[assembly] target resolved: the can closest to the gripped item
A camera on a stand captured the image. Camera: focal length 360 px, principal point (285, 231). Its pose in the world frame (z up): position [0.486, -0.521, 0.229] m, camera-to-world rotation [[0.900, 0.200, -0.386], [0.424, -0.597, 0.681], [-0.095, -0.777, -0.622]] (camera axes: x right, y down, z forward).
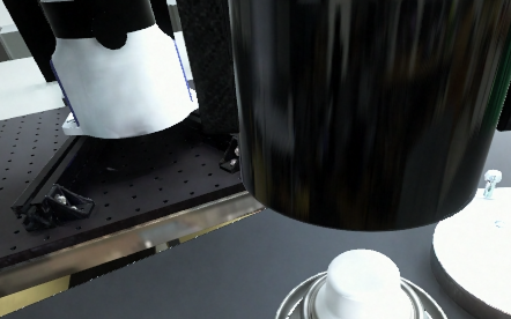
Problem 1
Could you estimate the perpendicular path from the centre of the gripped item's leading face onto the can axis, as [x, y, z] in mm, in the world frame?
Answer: [6.4, -11.8, 0.0]
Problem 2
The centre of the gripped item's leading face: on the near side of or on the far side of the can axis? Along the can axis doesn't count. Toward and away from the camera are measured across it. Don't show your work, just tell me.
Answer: Far side
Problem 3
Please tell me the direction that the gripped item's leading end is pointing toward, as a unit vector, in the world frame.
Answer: [-0.05, -0.08, -1.00]
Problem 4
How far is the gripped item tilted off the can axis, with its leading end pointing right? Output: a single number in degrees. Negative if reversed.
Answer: -4
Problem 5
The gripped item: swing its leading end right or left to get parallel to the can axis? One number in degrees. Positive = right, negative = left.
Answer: 4
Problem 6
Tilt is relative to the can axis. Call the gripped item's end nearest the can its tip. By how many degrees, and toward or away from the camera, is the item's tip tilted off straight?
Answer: 4 degrees, toward the camera.
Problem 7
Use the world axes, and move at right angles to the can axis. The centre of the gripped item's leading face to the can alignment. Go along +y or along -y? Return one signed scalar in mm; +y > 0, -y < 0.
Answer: -11.8
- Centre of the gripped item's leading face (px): (353, 166)
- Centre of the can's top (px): (363, 271)
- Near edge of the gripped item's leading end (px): (349, 232)
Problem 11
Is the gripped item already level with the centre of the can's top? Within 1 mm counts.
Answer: No
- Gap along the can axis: 21.3 mm
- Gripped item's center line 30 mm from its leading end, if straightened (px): (357, 20)
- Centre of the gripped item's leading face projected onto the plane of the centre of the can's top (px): (352, 236)
